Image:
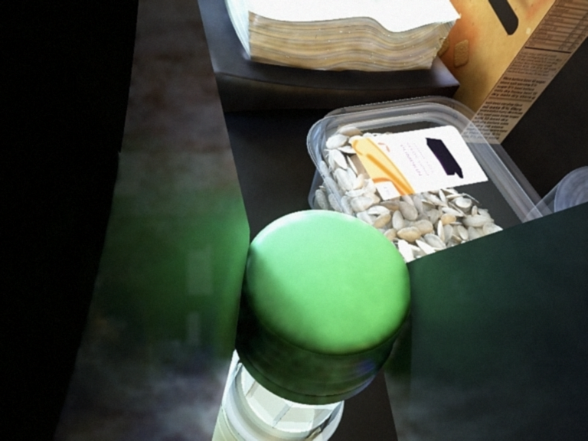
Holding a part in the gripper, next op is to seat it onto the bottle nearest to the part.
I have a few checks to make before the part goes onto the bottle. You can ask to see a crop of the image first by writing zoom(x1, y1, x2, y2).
zoom(120, 140, 420, 440)
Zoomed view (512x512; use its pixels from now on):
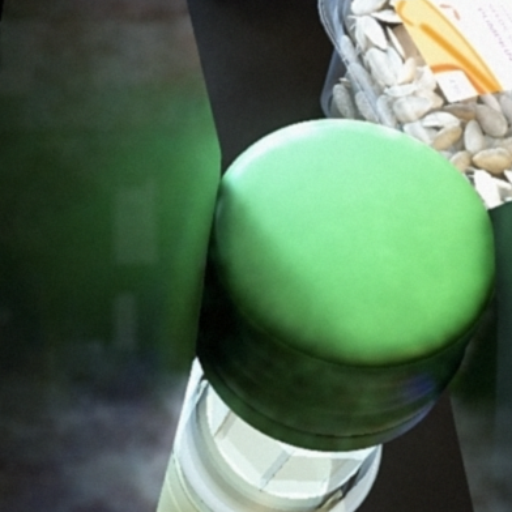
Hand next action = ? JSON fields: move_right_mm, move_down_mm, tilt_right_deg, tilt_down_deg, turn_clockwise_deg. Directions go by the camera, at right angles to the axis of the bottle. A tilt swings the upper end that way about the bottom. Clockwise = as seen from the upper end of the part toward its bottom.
{"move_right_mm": 3.9, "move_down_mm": -1.1, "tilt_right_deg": 7, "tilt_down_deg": 2, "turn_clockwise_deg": 0}
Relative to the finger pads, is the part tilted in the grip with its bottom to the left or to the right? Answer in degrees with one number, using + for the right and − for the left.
-1
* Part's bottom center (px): (324, 322)
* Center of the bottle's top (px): (322, 368)
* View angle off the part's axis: 29°
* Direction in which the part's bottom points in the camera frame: [-0.14, 0.61, 0.78]
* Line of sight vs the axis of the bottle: 28°
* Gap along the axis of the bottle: 13.2 mm
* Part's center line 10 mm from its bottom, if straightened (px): (356, 275)
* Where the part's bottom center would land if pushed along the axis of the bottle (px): (288, 374)
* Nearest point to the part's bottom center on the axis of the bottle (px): (361, 316)
